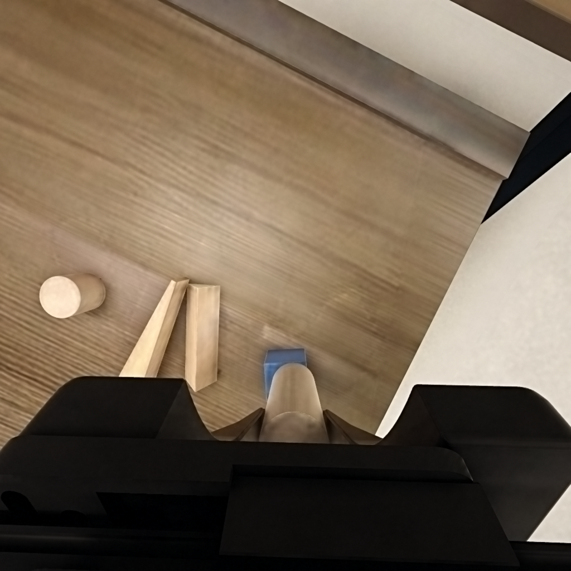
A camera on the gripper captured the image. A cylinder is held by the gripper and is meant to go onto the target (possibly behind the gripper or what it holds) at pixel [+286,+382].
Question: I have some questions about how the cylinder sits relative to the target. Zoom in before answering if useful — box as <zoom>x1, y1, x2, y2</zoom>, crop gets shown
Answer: <zoom>210, 300, 420, 510</zoom>
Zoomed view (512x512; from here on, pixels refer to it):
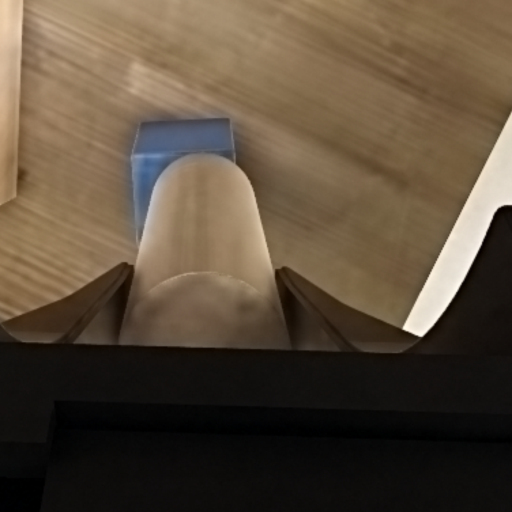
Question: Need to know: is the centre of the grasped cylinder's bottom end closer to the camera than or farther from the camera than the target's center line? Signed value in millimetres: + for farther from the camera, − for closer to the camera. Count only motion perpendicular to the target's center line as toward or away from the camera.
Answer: 0.3
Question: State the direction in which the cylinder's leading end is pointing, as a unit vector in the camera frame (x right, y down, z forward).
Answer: [0.02, 0.02, 1.00]
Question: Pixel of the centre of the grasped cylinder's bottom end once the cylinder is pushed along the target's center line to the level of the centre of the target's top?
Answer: (203, 201)
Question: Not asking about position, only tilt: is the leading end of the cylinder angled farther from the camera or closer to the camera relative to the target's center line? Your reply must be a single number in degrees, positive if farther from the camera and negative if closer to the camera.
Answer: 7
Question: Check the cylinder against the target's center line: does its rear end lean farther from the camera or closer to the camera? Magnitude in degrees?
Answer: 7° closer
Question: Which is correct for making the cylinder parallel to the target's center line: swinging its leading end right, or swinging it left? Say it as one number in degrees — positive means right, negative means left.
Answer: 0
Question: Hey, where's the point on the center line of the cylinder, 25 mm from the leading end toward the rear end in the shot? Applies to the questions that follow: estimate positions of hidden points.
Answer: (203, 234)
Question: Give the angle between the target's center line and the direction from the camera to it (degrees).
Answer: 23
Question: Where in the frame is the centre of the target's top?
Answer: (185, 200)
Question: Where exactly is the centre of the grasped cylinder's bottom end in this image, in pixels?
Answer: (203, 204)
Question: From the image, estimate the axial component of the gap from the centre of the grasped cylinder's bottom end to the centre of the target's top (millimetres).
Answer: 1.9
